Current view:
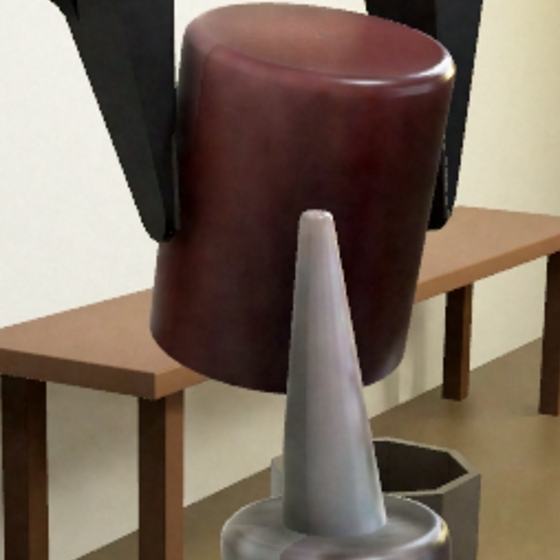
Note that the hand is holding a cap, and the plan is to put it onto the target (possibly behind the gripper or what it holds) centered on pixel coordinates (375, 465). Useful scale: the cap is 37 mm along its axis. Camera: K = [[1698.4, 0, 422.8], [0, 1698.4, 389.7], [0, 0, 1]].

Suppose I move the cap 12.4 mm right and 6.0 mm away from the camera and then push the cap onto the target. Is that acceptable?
Not yet. Tilt the cap's top 6.0° left and 12.1° away from the camera, pivoting on its lower end. Then make that move, and slide it straight on.
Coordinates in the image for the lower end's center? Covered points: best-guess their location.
x=278, y=336
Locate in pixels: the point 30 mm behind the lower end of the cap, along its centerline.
x=308, y=95
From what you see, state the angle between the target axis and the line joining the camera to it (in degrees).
73.1°
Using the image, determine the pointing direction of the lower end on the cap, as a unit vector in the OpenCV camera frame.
[-0.15, 0.89, 0.44]
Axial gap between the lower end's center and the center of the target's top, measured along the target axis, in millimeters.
17.7 mm
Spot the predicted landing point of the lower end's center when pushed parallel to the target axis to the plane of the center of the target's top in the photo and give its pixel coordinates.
x=275, y=477
